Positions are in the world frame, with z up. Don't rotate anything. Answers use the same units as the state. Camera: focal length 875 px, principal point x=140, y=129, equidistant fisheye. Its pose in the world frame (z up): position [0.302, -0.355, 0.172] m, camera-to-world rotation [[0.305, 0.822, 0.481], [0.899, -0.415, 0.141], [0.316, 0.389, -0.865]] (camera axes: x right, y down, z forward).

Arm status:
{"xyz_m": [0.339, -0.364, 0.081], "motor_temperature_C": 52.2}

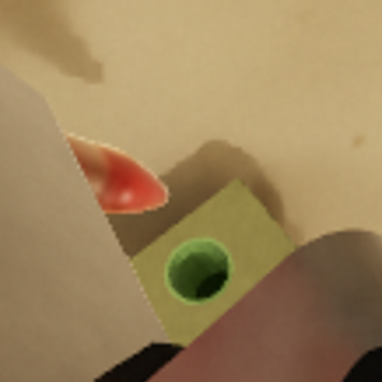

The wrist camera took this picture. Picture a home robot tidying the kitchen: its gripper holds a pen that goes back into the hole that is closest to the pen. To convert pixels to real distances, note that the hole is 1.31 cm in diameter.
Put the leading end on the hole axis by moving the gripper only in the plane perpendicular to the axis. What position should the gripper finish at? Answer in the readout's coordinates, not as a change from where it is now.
[0.340, -0.367, 0.083]
